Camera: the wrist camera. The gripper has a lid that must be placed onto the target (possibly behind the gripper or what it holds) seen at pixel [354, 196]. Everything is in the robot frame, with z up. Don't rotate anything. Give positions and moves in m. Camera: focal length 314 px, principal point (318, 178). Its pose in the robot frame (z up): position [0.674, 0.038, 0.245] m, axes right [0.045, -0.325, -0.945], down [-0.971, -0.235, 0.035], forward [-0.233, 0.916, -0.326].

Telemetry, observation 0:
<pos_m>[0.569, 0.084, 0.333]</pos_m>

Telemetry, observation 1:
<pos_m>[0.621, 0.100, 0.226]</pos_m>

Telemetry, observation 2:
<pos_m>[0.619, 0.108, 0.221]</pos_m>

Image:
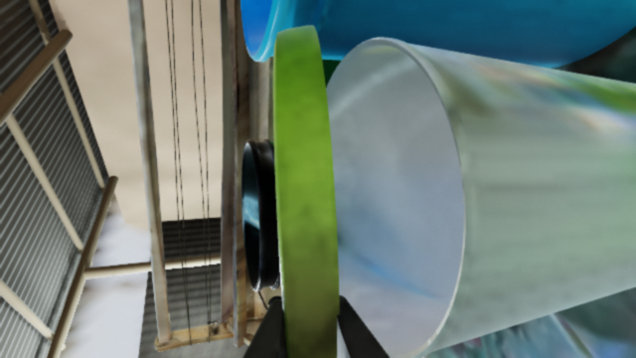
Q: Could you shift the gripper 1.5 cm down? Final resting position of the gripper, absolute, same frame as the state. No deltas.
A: [0.619, 0.108, 0.206]
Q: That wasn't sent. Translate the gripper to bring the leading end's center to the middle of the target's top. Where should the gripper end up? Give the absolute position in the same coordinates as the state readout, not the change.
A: [0.620, 0.111, 0.202]
